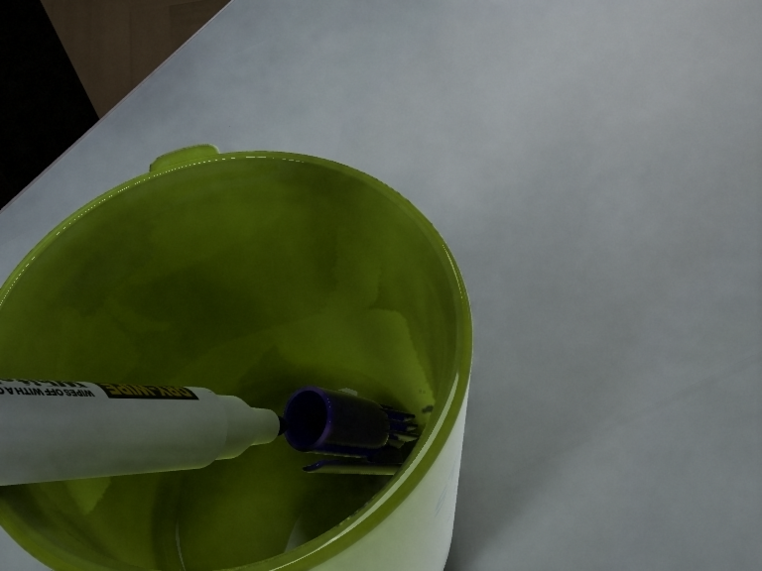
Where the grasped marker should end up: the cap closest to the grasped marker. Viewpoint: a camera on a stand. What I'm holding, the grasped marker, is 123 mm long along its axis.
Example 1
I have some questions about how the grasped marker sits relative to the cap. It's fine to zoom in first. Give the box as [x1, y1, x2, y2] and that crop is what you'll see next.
[110, 300, 340, 530]
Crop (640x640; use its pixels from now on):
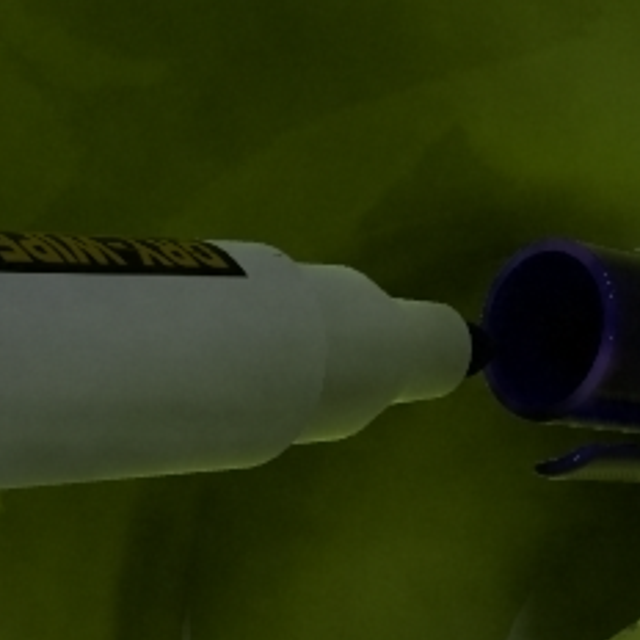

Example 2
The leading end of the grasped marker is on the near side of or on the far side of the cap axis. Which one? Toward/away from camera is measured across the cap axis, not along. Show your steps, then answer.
Leading end at x=492, y=348, cap at x=543, y=328
Gap along the axis ≈ 7.9 mm
Pushed straight in, it lands at x=557, y=358
Its miss has a component of 18.5 px to the near side
Scale that way ≈ 8.81 px/mm
Offset = 18.5 / 8.81 = 2.1 mm
Final answer: Near side

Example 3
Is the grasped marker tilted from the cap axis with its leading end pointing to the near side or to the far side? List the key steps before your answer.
If it were straight, the grasped marker would be seen about 44° from end-on
It's seen about 36° from end-on
Its tail end leans 44 - 36 = 8° to the near side, so its leading end points to the far side
Final answer: Far side

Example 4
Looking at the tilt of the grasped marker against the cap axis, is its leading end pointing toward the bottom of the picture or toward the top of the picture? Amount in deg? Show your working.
Leading end at x=492, y=348
30 mm back along its center line: x=225, y=354
If it were straight, that would be at x=192, y=303
The difference has a component of 44.0 px toward the bottom of the picture
At about 15.08 px/mm, that's 44.0 / 15.08 = 2.9 mm
Its tail end leans asin(2.9 / 30) = 6° that way, so its leading end points toward the top of the picture
Final answer: Up, 6°
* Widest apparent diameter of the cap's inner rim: 159 px
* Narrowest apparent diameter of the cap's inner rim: 115 px
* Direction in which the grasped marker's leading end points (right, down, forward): [0.48, 0.16, 0.86]
